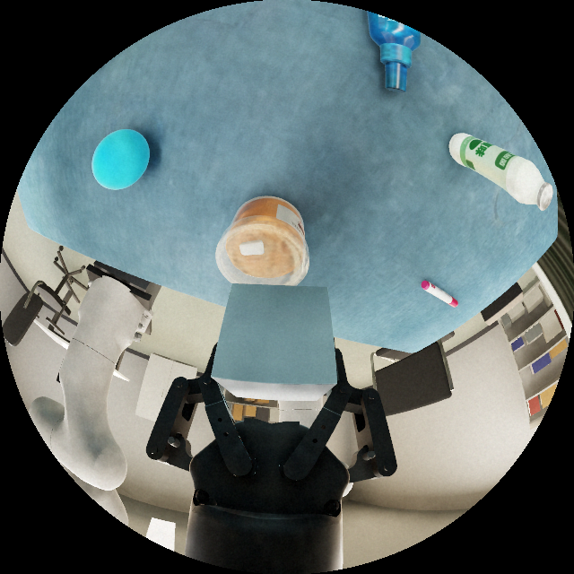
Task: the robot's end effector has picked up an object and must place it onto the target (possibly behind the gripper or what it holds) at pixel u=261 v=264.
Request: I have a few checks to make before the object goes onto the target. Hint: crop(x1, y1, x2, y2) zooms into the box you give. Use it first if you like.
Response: crop(170, 150, 470, 450)
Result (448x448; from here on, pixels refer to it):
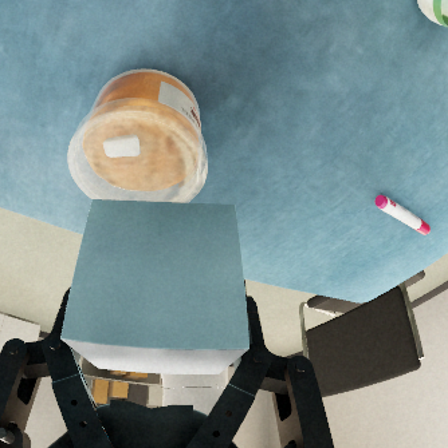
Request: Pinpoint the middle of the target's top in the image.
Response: x=135, y=171
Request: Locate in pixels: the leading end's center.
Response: x=163, y=241
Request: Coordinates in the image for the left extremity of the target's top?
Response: x=67, y=164
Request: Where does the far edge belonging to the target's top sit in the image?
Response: x=133, y=215
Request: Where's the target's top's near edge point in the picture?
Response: x=140, y=110
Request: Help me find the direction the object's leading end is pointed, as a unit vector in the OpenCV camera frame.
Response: [0.03, -0.76, 0.65]
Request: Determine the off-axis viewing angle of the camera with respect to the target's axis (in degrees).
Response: 44
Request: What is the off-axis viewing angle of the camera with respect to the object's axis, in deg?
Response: 57
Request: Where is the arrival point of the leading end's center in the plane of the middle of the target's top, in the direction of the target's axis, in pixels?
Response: x=166, y=195
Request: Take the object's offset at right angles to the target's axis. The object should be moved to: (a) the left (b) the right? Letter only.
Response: a
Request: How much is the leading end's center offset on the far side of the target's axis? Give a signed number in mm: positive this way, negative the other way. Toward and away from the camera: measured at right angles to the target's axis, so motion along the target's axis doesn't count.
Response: 18
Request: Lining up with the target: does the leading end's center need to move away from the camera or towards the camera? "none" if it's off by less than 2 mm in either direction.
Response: Towards
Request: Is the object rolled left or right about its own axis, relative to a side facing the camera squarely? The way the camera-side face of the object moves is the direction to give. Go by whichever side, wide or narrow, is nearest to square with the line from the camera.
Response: Left
